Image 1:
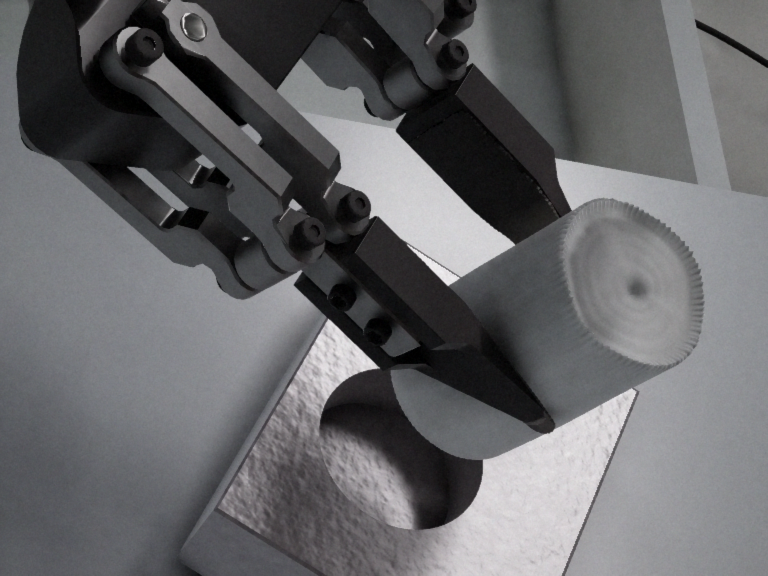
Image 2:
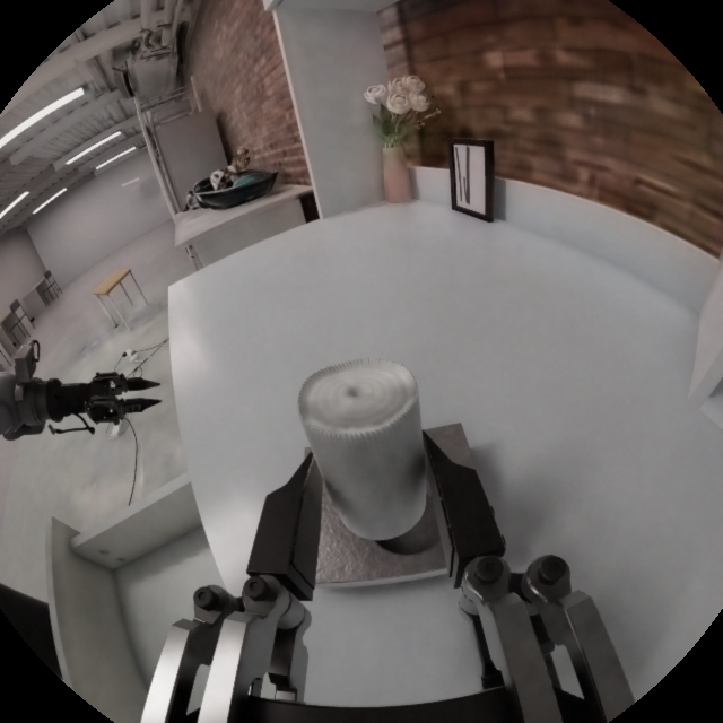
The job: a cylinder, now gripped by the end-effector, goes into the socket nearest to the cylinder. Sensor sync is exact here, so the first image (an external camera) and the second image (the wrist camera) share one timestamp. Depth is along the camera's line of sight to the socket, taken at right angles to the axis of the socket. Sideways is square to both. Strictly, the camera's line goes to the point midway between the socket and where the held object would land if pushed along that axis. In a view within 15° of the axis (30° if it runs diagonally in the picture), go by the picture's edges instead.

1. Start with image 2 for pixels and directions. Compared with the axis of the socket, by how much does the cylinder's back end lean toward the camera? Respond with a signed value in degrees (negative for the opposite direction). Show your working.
If it were straight, the cylinder would be seen about 20° from end-on
It's seen about 32° from end-on
Its back end leans 32 - 20 = 12° away from the camera, so its leading end points toward the camera
Answer: -12
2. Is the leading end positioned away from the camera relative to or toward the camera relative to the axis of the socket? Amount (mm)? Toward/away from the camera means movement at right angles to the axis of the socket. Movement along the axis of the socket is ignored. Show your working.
Image 2: leading end at (382, 503), socket at (407, 514)
Image 1: leading end at (456, 381), socket at (402, 446)
Let g be the gap along the axis, d the offset away from image 2's camera, and s the offset to the right in image 2
s ≈ -10.4 mm
In image 2 it looks 6.0 mm out along the axis: 0.3 g + 0.95 d + 0.11 s = 6.0
In image 1 it looks 19.1 mm out along the axis: 0.56 g + 0.23 d - 0.8 s = 19.1
Solving: g = 18.6 mm, d = 1.7 mm
Answer: Away, 1.7 mm
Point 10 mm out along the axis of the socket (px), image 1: (419, 429)
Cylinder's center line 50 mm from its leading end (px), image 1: (595, 303)
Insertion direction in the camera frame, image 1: [-0.37, 0.48, 0.79]
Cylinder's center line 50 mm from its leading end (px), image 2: (362, 421)
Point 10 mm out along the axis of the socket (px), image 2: (406, 507)
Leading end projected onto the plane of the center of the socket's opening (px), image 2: (385, 515)
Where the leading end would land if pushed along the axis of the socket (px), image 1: (423, 416)
